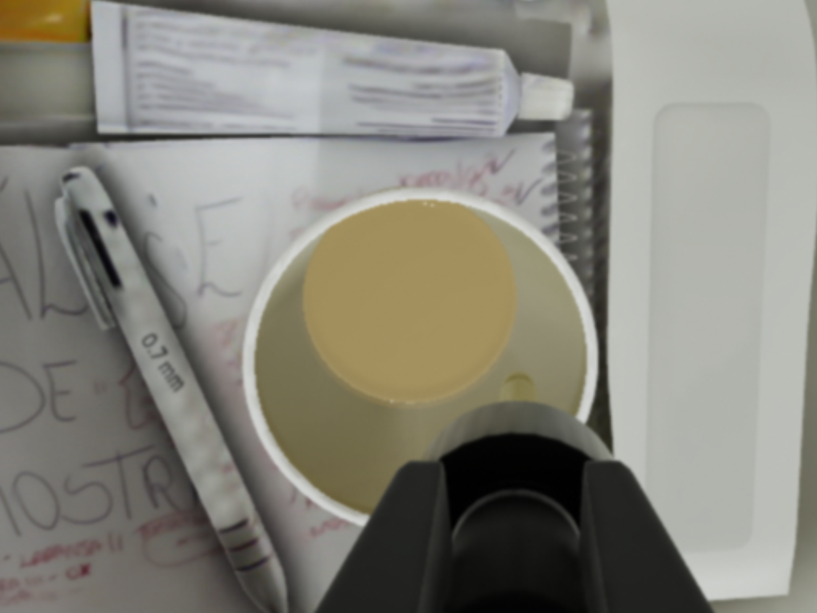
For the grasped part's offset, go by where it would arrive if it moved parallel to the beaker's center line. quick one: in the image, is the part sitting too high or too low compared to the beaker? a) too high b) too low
b
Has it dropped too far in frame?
Yes
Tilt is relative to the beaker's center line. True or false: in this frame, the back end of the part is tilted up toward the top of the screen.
True
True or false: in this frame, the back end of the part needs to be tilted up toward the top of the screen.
False
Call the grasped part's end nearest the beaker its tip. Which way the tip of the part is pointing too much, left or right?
It points too much to the right.
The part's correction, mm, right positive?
-16.5 mm
